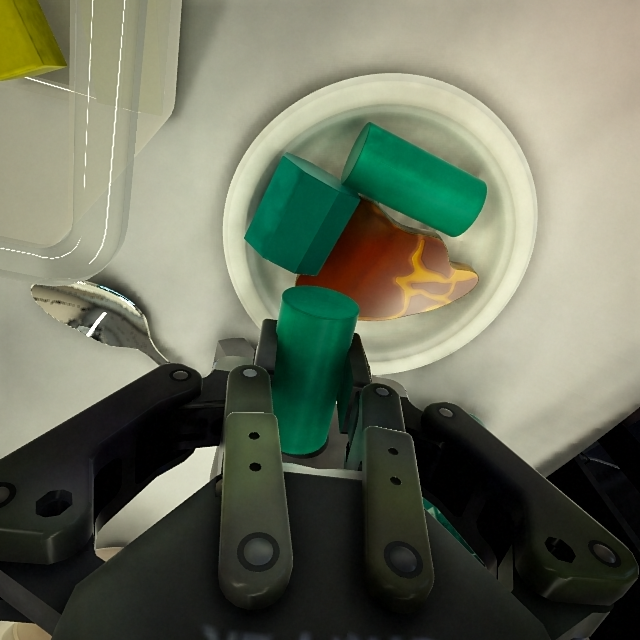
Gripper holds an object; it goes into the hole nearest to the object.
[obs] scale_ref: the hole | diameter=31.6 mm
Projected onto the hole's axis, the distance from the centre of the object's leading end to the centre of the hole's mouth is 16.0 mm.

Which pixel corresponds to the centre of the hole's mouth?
(296, 431)
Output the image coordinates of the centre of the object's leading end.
(293, 430)
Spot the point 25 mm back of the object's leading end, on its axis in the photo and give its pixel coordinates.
(304, 380)
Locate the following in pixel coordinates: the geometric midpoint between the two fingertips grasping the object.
(307, 348)
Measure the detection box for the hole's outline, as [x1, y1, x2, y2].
[263, 407, 328, 458]
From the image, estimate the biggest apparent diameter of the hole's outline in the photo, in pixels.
68
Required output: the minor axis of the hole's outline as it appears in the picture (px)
48
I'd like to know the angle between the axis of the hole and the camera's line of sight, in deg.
47
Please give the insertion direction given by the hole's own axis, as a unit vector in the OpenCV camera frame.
[-0.28, 0.84, 0.47]
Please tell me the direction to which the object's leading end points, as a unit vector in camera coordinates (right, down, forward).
[-0.19, 0.89, 0.42]
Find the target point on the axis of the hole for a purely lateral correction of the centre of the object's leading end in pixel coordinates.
(305, 406)
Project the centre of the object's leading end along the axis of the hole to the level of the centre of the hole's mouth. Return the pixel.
(284, 456)
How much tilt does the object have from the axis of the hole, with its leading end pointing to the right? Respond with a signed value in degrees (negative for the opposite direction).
6
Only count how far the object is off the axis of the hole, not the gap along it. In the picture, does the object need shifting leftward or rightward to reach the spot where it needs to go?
It needs shifting rightward.
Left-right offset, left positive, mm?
1.4 mm
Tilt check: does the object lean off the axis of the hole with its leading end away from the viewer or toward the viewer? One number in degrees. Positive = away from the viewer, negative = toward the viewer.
-3
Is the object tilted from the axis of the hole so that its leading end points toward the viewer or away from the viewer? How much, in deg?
3° toward
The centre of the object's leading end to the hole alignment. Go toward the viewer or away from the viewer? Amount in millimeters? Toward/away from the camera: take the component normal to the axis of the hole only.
17.0 mm away
